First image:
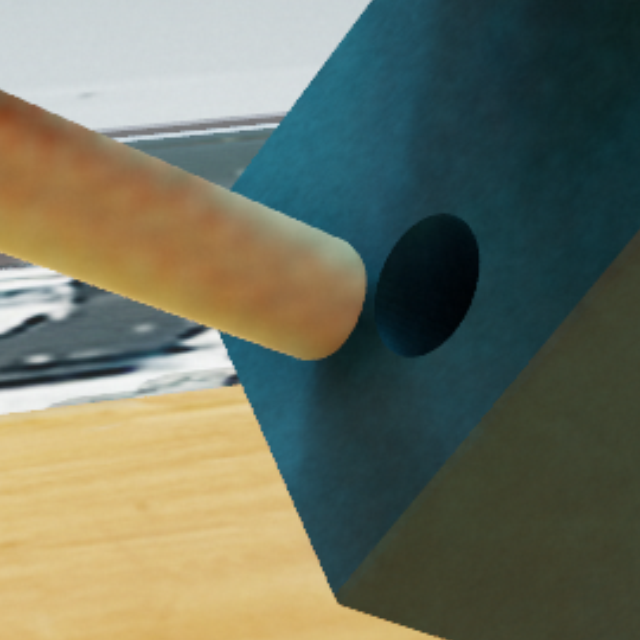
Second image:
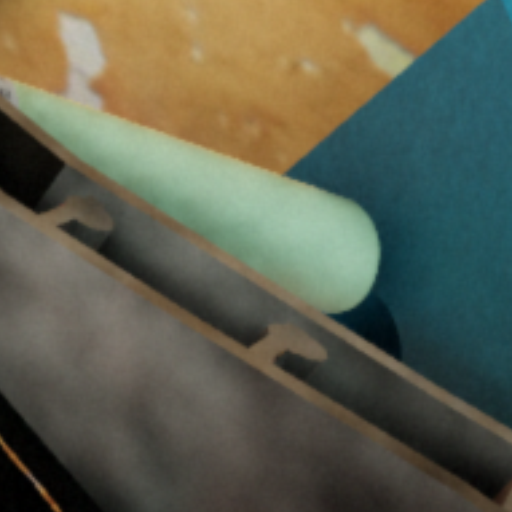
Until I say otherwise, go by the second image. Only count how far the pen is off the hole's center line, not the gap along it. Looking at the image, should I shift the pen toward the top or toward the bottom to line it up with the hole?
Shift it toward the bottom of the image.
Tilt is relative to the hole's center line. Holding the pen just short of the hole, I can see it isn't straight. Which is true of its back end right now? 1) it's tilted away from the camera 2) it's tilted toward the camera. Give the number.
2
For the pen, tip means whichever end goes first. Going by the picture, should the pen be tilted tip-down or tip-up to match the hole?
tip-up
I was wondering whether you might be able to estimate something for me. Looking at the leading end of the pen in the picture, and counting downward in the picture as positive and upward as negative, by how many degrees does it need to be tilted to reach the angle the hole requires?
-5°
